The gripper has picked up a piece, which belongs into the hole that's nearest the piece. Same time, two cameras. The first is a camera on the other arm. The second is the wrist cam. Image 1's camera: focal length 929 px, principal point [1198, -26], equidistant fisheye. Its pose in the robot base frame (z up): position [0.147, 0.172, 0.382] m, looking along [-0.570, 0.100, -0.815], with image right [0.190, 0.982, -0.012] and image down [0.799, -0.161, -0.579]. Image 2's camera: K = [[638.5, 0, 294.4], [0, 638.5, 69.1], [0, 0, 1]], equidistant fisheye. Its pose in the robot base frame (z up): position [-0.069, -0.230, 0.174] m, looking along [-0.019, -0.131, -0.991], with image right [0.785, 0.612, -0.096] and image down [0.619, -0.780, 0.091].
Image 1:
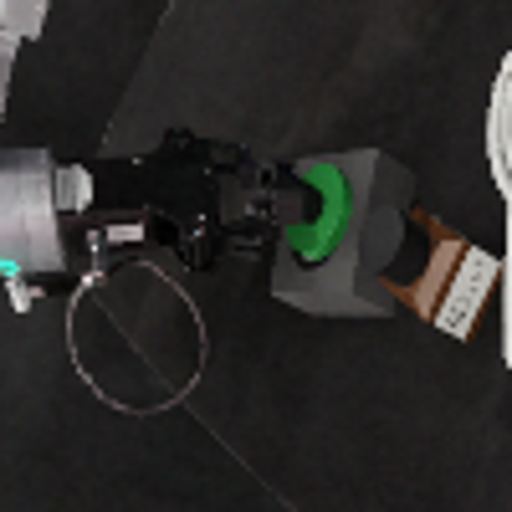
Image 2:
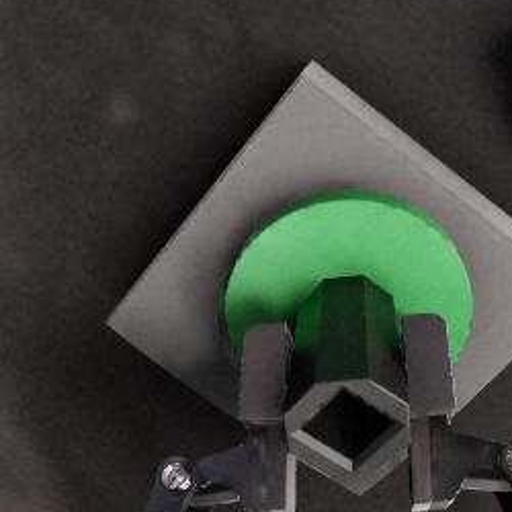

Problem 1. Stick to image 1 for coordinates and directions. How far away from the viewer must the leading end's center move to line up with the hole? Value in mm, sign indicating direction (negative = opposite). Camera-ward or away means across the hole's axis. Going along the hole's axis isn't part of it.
8

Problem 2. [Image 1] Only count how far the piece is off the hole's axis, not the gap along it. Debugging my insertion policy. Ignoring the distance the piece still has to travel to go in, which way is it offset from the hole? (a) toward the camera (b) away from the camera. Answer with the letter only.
a

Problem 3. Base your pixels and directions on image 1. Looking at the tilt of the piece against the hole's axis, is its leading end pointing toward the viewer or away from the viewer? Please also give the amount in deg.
0°

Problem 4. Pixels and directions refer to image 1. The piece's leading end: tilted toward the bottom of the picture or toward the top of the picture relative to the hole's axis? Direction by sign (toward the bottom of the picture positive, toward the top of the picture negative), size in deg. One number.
-1

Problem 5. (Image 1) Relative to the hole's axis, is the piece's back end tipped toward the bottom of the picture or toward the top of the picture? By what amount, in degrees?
Down, 1°
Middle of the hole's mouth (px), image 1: [318, 223]
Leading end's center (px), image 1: [323, 213]
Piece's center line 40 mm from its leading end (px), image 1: [274, 183]
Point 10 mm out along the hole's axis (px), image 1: [306, 215]
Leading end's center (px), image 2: [348, 301]
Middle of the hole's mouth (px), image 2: [334, 327]
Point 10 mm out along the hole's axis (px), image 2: [332, 347]
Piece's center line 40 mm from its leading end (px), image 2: [347, 402]
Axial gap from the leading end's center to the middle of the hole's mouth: 4 mm
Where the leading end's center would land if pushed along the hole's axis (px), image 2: [348, 293]
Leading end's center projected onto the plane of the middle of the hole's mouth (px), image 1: [328, 217]
